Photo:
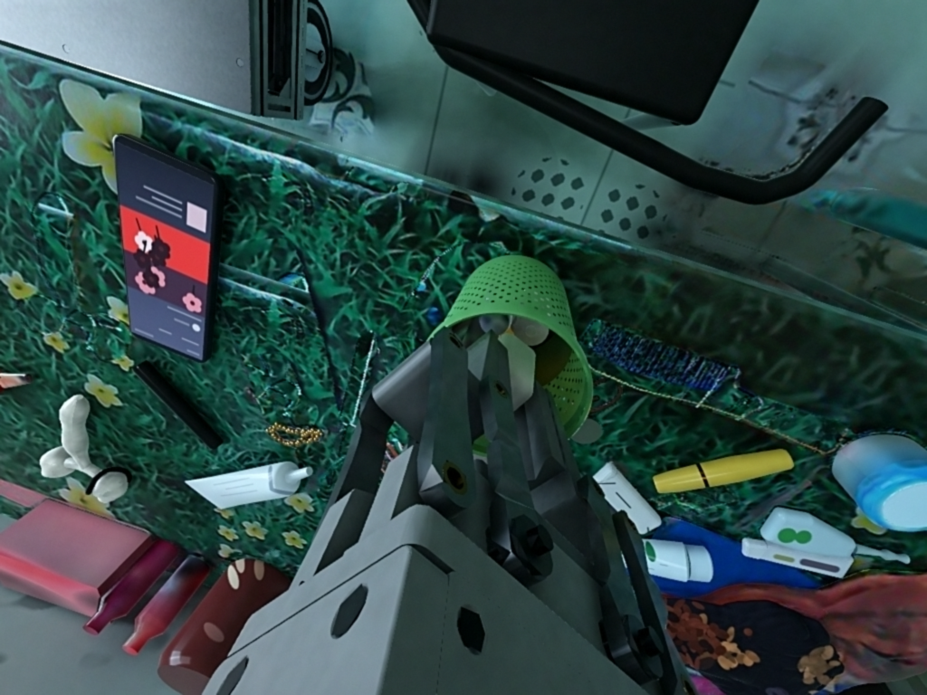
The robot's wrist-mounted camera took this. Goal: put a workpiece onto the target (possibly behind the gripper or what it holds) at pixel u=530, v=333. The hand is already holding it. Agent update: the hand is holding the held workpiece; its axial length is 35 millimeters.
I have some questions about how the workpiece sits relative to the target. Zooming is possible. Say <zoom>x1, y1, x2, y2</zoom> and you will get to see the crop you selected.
<zoom>450, 300, 550, 400</zoom>
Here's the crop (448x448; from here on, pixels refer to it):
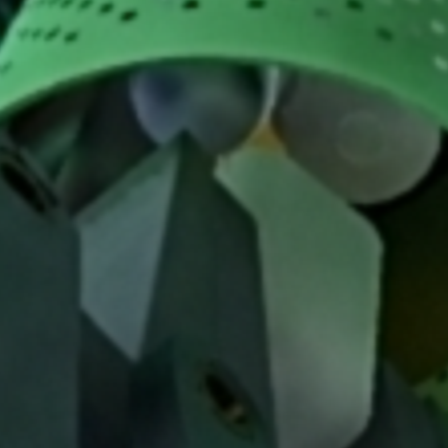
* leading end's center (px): (270, 244)
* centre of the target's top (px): (360, 150)
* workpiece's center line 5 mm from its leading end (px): (266, 266)
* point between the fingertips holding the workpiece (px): (241, 354)
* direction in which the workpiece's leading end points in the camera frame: [0.19, -0.47, 0.86]
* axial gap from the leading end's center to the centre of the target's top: 28 mm
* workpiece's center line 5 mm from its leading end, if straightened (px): (267, 265)
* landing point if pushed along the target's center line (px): (283, 139)
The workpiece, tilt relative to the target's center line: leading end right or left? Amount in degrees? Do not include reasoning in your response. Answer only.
right, 1.2°
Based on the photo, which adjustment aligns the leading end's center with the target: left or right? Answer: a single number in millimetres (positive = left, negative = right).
-10
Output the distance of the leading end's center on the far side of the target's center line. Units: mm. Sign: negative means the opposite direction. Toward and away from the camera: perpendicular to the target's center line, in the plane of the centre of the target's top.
-1
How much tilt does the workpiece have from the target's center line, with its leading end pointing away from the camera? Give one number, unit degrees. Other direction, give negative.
-0.9
